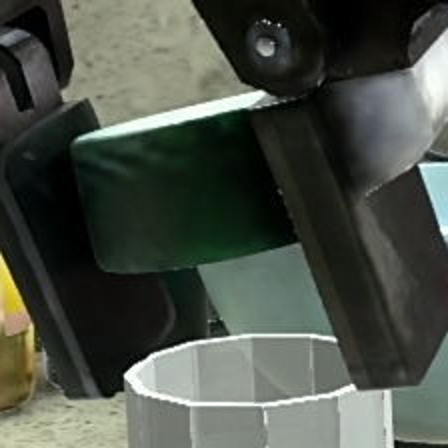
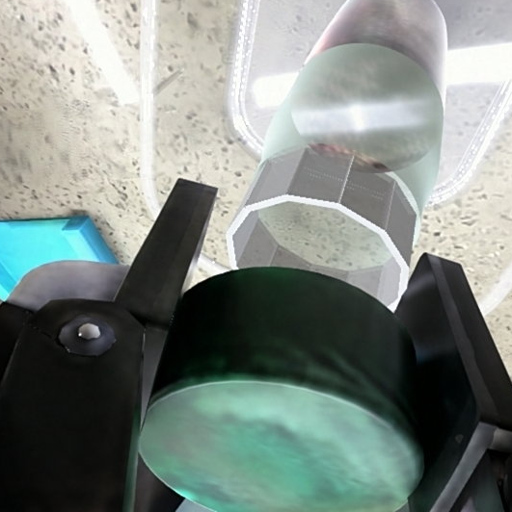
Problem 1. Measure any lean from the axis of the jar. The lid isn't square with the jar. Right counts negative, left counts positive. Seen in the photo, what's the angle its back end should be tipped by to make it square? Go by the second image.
9°
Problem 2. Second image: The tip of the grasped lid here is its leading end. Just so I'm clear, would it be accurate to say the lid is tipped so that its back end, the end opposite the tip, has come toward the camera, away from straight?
Yes
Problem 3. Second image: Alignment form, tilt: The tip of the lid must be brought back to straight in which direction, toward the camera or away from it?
The tip must be brought back 5° toward the camera.
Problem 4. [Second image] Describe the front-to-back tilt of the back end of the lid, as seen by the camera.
Leaning toward the camera
